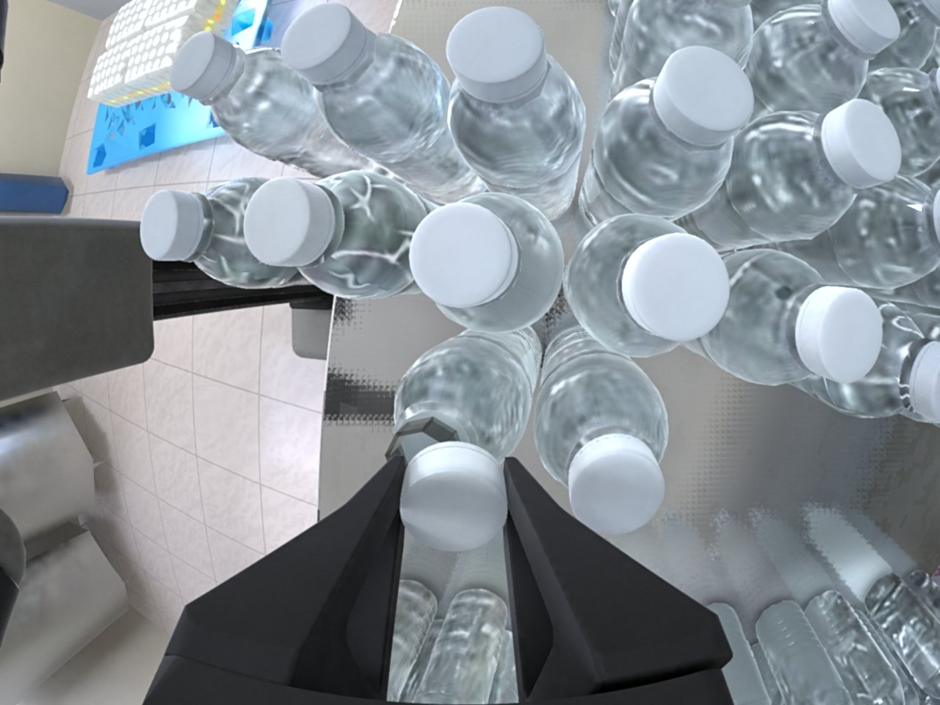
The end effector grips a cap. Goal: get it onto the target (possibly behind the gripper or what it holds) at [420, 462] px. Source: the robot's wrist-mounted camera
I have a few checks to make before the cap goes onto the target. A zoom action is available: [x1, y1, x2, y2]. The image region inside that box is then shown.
[310, 360, 590, 640]
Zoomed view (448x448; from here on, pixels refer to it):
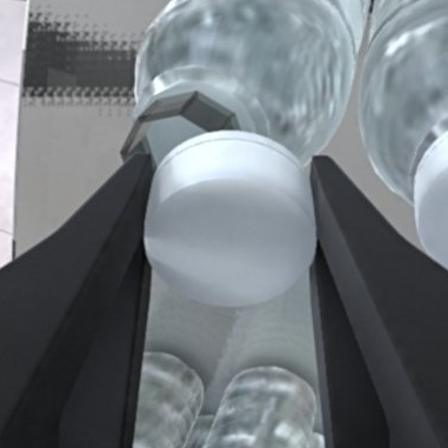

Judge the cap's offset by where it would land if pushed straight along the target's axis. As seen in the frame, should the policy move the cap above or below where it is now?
Above

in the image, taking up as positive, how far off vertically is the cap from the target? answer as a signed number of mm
-2 mm

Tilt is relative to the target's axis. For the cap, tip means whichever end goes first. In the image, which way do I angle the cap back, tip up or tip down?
Tip down

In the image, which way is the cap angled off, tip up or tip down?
Tip up

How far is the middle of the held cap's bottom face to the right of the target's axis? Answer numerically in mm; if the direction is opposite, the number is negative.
12
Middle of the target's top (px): [176, 164]
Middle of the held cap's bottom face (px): [231, 197]
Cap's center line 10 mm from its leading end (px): [230, 232]
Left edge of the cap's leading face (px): [151, 198]
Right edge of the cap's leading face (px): [312, 194]
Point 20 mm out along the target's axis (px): [138, 213]
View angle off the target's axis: 31°
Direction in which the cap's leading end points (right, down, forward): [-0.02, -0.31, 0.95]
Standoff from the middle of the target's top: 7 mm
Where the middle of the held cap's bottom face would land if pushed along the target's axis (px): [239, 181]
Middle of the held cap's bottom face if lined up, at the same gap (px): [165, 179]
